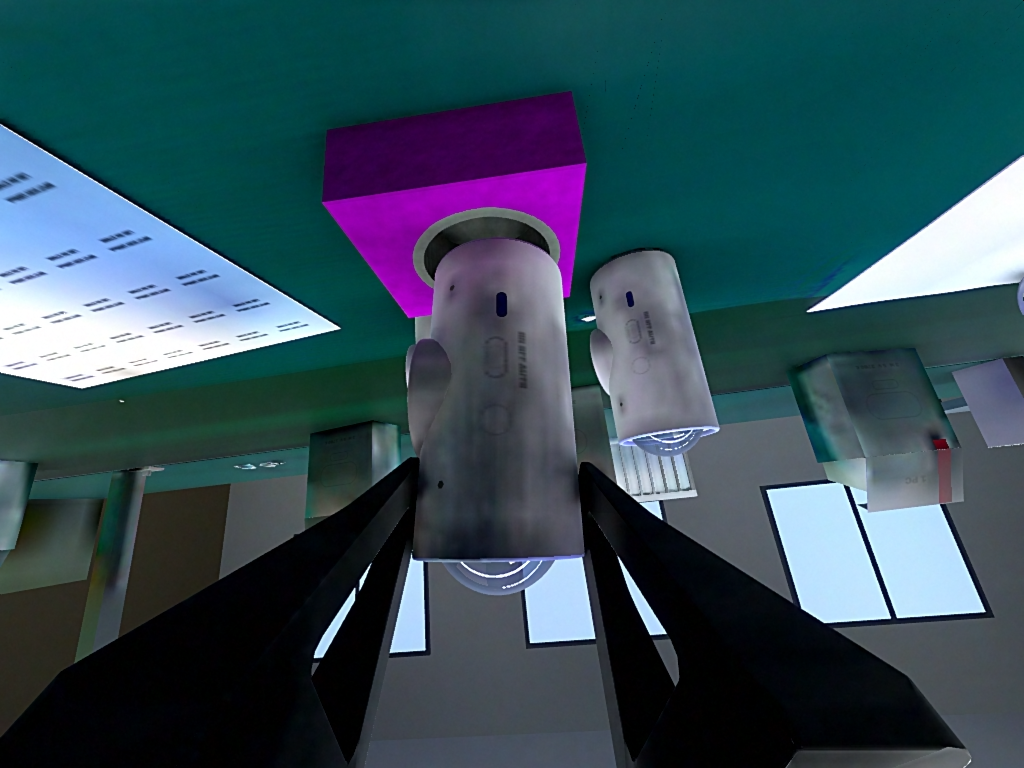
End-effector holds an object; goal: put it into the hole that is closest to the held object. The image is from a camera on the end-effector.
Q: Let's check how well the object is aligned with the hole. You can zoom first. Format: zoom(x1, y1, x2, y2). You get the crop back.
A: zoom(220, 180, 750, 710)
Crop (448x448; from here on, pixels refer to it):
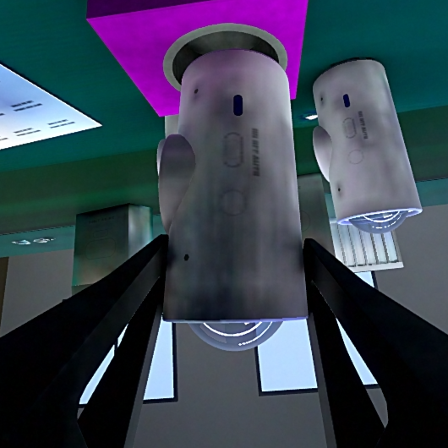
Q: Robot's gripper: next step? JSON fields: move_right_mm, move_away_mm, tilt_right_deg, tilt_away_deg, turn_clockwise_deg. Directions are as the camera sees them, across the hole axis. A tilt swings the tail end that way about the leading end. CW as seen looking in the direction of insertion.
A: {"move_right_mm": -3.4, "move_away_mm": -0.2, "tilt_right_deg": 5, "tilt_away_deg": 6, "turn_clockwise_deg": 0}
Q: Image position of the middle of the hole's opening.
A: (226, 70)
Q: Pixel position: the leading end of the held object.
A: (235, 86)
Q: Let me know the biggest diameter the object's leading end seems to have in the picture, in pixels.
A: 106
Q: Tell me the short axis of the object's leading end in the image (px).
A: 69
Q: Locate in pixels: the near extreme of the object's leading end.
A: (232, 46)
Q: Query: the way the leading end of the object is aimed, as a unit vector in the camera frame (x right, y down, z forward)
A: [-0.02, -0.92, 0.39]
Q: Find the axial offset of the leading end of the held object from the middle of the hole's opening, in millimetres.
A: 8.8
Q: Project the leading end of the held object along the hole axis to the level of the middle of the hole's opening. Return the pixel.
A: (233, 69)
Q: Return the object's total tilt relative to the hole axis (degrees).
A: 7.3
